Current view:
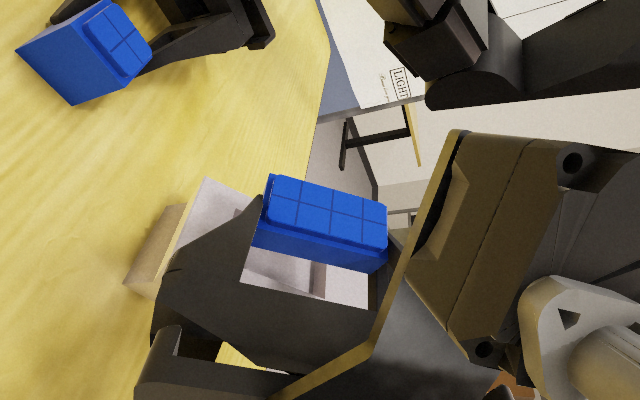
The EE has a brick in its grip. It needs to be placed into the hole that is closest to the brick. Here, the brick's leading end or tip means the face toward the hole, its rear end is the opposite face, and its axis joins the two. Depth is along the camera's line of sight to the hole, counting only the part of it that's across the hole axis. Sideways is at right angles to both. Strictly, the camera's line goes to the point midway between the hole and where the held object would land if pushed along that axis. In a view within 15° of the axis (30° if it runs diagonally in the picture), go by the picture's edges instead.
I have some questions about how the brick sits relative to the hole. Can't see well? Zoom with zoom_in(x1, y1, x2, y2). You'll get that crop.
zoom_in(150, 110, 420, 380)
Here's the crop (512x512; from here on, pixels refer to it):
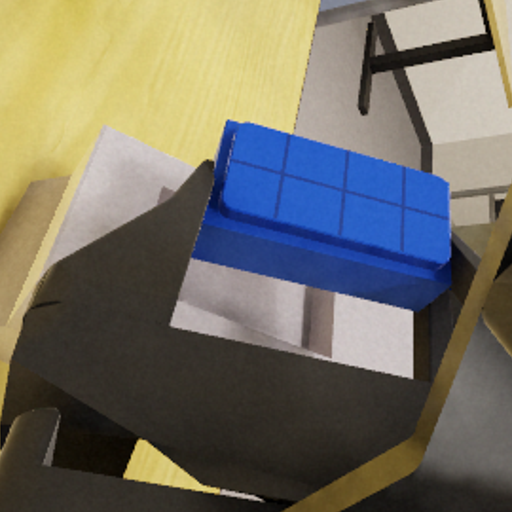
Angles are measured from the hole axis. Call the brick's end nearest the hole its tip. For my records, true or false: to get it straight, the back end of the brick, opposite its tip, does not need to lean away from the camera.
False
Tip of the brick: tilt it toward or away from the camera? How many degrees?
Toward, 15°
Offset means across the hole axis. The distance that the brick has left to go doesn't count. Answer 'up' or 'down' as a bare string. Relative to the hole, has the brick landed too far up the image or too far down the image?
down
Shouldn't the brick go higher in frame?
Yes
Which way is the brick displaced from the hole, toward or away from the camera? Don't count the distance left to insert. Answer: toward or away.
toward
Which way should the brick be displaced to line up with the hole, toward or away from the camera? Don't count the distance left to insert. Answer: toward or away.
away
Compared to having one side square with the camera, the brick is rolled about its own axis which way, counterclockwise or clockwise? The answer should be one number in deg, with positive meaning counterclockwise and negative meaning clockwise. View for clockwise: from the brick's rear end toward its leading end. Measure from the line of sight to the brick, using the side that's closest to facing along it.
+23
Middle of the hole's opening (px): [247, 272]
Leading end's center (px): [314, 234]
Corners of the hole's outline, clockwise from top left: [162, 185], [336, 264], [331, 359], [132, 283]
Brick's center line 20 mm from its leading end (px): [338, 198]
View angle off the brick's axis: 33 deg
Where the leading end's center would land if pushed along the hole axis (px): [246, 290]
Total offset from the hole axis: 6.5 mm
